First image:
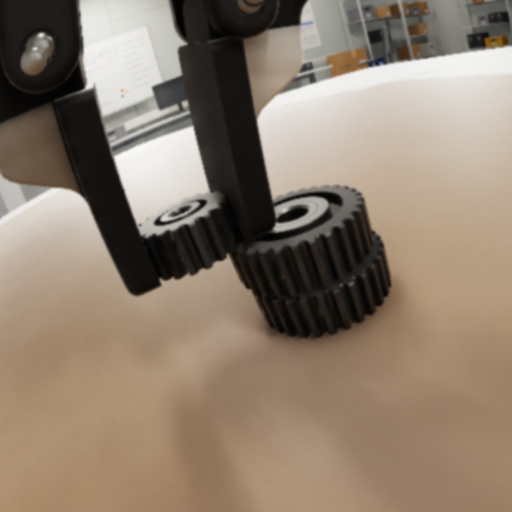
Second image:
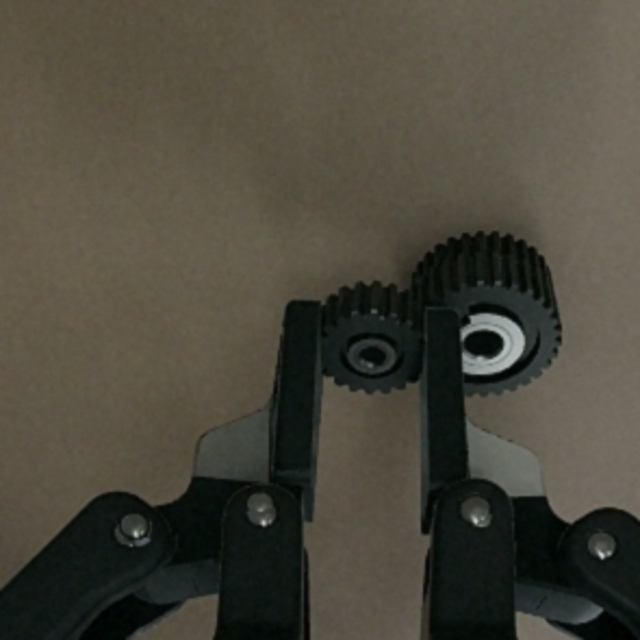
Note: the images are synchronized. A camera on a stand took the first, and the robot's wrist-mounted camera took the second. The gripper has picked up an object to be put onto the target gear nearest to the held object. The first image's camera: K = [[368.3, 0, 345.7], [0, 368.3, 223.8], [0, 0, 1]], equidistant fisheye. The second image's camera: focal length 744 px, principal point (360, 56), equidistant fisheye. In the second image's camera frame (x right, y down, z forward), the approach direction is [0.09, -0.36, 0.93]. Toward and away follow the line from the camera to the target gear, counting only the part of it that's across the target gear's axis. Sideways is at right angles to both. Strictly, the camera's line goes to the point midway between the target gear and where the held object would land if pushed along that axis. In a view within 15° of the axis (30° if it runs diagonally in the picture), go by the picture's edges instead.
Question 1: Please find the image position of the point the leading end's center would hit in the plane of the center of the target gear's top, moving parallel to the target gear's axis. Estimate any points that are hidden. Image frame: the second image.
(374, 322)
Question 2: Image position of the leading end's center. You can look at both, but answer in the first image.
(196, 252)
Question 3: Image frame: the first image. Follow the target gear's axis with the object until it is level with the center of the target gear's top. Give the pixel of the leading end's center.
(197, 253)
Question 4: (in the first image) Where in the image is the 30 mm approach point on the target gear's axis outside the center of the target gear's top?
(249, 80)
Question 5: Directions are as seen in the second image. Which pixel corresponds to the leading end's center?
(374, 323)
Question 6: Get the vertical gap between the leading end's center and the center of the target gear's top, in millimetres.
0.4
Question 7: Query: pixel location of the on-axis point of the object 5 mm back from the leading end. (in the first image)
(188, 231)
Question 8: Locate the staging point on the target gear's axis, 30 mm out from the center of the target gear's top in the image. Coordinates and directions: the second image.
(488, 461)
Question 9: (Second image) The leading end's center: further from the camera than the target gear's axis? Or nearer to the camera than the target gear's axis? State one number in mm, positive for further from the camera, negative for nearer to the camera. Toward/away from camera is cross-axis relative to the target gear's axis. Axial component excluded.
-6.0
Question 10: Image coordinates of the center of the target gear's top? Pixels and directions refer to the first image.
(291, 213)
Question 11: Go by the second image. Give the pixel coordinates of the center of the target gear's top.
(482, 345)
